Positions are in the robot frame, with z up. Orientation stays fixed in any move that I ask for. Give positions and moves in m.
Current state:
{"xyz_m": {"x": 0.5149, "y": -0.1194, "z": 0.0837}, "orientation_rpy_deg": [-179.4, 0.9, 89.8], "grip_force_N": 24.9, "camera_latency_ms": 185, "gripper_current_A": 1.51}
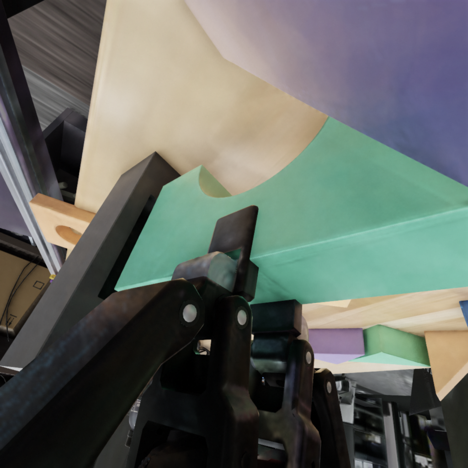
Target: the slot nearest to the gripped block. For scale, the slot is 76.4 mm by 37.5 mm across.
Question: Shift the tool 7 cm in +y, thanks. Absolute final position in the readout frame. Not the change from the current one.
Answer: {"x": 0.5149, "y": -0.0494, "z": 0.0837}
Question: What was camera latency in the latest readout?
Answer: 185 ms
